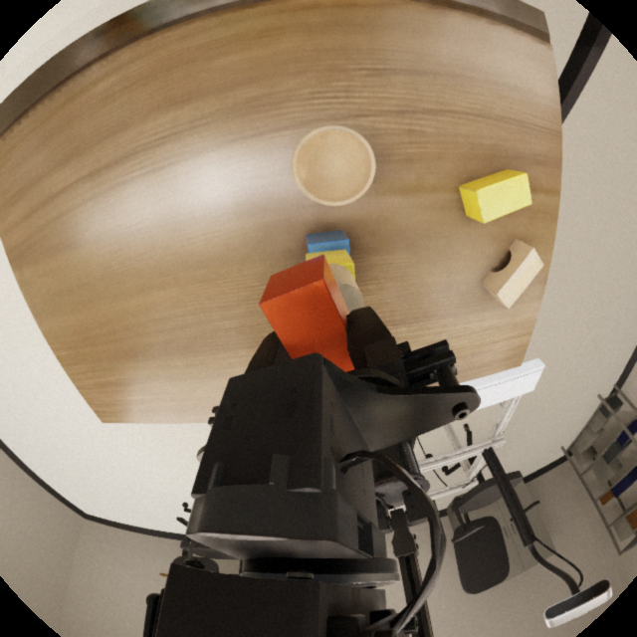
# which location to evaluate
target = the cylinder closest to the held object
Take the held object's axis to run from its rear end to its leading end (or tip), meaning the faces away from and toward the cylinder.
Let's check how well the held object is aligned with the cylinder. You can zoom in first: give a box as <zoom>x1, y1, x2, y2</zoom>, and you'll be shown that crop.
<zoom>230, 210, 410, 390</zoom>
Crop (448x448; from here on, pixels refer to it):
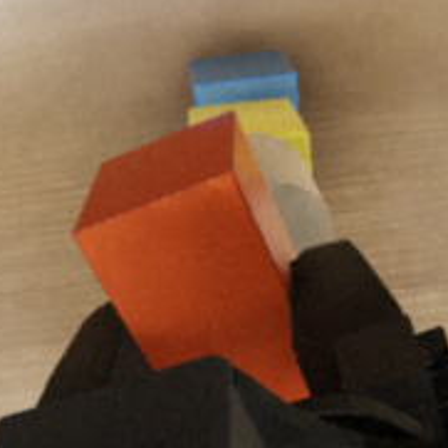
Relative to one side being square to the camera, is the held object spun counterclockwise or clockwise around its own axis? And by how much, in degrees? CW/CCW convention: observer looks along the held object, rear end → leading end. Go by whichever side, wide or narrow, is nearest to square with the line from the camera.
23 degrees counterclockwise
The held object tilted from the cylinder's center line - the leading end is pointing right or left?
Right
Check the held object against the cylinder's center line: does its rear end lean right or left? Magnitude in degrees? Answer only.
5 degrees left
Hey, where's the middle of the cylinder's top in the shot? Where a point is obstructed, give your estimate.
(268, 243)
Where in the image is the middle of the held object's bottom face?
(225, 259)
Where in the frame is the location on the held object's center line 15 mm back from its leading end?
(224, 298)
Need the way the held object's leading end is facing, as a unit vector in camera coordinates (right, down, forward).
[0.01, -0.53, 0.85]
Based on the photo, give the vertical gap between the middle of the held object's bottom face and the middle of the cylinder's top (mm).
3
